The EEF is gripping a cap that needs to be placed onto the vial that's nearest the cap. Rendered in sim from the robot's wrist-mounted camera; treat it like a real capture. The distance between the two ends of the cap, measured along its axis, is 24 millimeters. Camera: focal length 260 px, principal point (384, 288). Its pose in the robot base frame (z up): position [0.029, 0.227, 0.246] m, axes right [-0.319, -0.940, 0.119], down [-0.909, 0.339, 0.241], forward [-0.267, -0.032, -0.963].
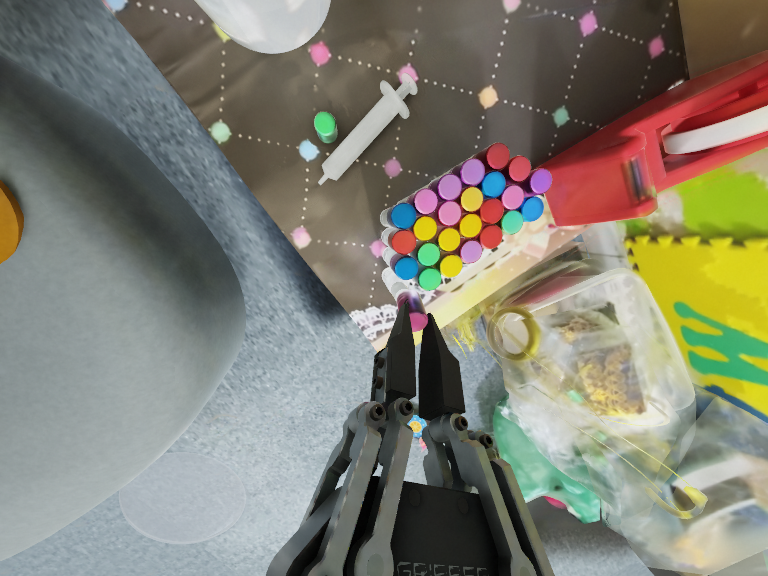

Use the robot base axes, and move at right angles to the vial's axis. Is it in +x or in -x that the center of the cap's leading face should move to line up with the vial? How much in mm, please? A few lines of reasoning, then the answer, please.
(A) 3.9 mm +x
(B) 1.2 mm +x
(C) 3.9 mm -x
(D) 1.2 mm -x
Move right ≈ -2.2 mm, along [-0.32, -0.95, 0.00]
Move down in the image ≈ -0.5 mm, along [-0.95, 0.32, 0.00]
x: -2.2 × -0.32 + -0.5 × -0.95 = 1.2 mm
So: B
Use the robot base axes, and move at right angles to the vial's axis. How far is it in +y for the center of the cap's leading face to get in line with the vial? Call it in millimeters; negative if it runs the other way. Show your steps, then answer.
Move right ≈ -2.2 mm, along [-0.32, -0.95, 0.00]
Move down in the image ≈ -0.5 mm, along [-0.95, 0.32, 0.00]
y: -2.2 × -0.95 + -0.5 × 0.32 = 1.9 mm
So: 1.9
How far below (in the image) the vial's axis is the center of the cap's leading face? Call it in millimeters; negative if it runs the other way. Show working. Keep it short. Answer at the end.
Leading end at (408, 299), vial at (404, 297)
Gap along the axis ≈ 5.2 mm
Pushed straight on, it lands at (407, 297)
Its miss has a component of 0.7 px down in the image
Scale that way ≈ 1.37 px/mm
Offset = 0.7 / 1.37 = 0.5 mm
So: 0.5
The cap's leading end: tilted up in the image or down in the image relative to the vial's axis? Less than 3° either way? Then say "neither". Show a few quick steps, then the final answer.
Leading end at (408, 299)
20 mm back along its center line: (413, 318)
If it were straight, that would be at (415, 309)
The difference has a component of 10.1 px down in the image
At about 1.55 px/mm, that's 10.1 / 1.55 = 6.5 mm
Its tail end leans asin(6.5 / 20) = 19° that way, so its leading end points up in the image
So: Up
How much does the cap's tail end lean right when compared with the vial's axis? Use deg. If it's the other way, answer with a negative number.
-2
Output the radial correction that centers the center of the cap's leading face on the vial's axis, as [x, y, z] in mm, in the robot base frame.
[1.2, 1.9, 0.0]
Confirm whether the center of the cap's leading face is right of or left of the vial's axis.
Right
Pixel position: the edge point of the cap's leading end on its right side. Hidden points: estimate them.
(420, 299)
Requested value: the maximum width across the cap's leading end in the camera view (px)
25
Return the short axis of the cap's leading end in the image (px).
20
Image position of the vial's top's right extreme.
(412, 296)
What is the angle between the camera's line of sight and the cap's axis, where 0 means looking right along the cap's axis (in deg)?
37
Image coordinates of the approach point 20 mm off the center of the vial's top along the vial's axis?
(410, 306)
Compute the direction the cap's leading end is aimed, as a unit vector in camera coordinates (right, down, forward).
[-0.08, -0.55, 0.83]
